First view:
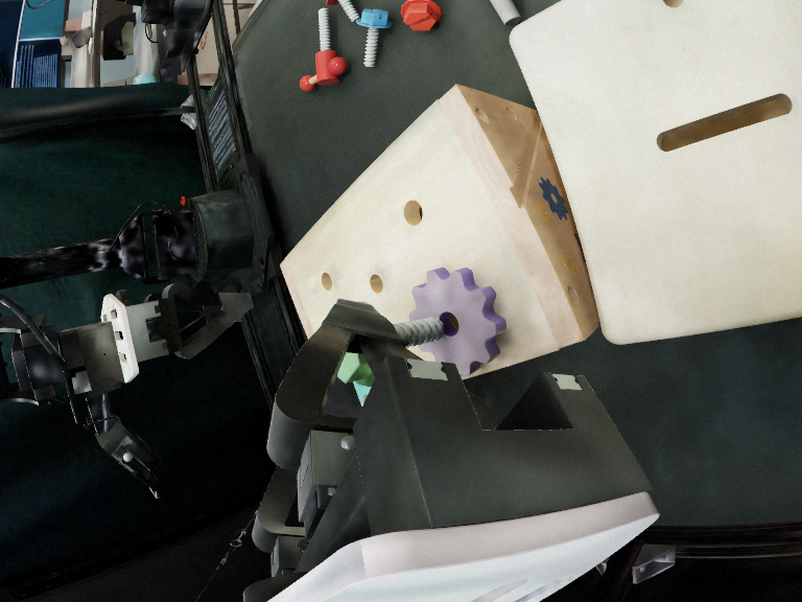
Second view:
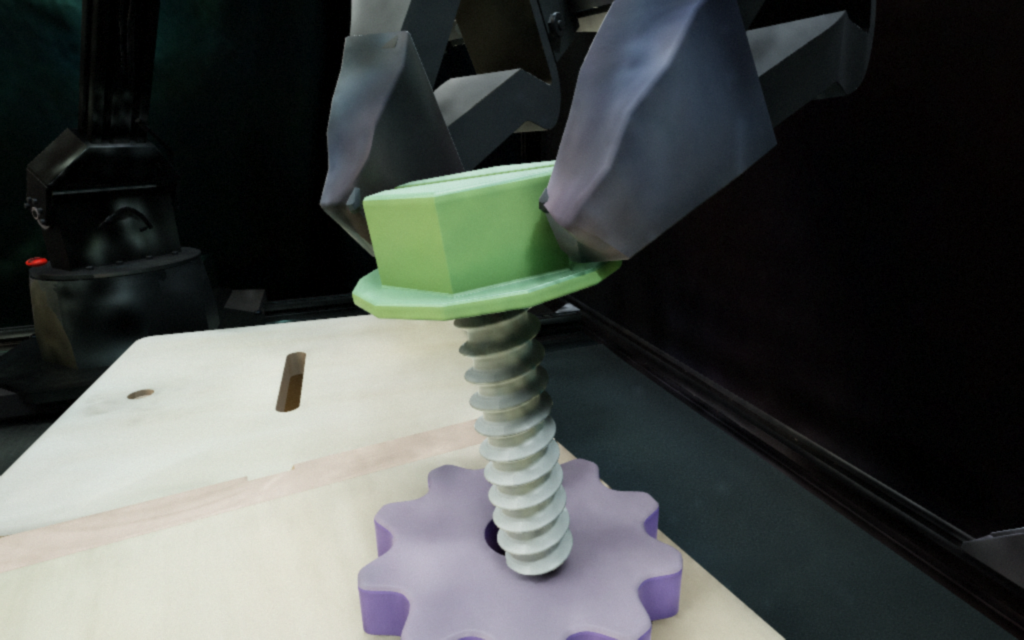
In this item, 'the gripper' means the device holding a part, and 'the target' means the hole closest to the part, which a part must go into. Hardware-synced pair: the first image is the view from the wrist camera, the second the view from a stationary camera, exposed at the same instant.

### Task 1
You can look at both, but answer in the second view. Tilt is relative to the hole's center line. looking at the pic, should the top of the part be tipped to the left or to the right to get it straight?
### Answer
right

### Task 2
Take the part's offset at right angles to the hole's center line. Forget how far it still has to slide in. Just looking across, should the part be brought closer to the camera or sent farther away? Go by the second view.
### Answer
farther away

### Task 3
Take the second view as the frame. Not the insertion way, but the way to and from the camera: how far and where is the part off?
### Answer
7 mm too close to the camera

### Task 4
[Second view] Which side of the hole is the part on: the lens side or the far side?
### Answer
the lens side

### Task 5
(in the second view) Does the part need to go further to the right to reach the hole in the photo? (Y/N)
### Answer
N
